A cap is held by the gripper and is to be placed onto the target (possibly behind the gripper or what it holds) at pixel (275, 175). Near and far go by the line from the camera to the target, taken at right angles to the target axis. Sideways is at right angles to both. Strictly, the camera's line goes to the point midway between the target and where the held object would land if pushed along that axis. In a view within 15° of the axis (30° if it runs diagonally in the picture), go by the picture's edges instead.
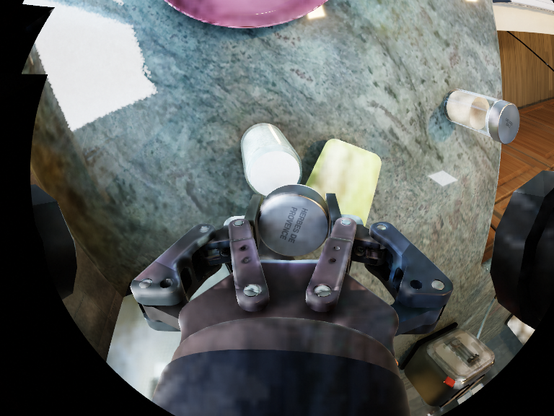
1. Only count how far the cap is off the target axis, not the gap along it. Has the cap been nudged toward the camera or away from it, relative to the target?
Away from it
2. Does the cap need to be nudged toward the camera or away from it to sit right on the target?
Toward it
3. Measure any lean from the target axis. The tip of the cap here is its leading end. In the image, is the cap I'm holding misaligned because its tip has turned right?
Yes
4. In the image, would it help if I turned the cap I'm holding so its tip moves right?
No
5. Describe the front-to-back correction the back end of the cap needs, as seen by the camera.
Leaning away from the camera
